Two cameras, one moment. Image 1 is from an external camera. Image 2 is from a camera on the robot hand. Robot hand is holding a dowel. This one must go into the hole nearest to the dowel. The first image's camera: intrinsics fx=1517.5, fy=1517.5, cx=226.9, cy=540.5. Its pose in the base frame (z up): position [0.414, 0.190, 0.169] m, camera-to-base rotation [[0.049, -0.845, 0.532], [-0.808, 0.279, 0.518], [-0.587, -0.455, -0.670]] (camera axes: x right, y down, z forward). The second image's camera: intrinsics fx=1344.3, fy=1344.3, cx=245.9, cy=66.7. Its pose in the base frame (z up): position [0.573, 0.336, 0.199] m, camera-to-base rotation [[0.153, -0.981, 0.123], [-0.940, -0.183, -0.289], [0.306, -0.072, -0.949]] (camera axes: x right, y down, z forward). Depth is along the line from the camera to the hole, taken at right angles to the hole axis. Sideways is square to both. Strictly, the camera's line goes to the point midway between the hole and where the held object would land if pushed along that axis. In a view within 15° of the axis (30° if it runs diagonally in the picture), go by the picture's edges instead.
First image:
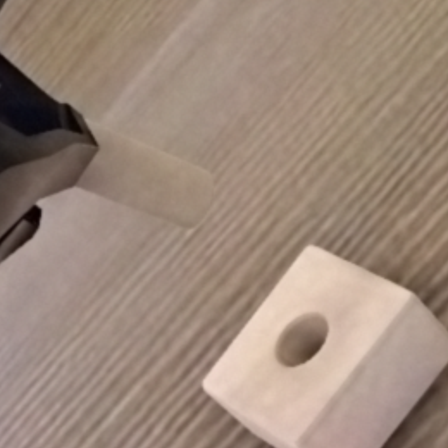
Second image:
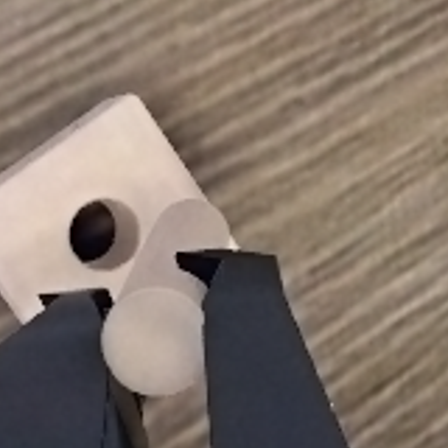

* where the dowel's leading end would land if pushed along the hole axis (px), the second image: (129, 225)
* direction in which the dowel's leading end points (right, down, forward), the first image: [0.81, 0.21, 0.56]
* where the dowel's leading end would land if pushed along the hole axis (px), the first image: (317, 322)
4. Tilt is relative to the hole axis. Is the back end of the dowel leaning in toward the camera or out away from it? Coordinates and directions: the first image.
away
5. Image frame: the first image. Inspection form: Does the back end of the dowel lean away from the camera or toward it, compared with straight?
The back end leans 2.2° away from the camera.
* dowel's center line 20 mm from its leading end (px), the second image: (178, 268)
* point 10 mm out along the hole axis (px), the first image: (264, 303)
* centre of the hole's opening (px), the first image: (300, 338)
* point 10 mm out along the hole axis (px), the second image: (120, 238)
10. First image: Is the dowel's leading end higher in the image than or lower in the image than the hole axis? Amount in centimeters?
0.37 cm higher
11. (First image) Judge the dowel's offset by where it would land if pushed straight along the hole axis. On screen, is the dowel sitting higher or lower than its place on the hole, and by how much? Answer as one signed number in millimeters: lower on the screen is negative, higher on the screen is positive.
+3.7 mm
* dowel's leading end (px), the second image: (191, 236)
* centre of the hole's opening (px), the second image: (105, 234)
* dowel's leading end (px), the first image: (196, 200)
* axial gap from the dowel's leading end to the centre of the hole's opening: 3.20 cm
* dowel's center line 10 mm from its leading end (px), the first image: (138, 176)
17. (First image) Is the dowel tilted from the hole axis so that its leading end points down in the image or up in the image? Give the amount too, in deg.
20.0° up
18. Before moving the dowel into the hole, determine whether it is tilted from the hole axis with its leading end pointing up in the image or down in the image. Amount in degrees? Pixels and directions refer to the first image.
20.0° up
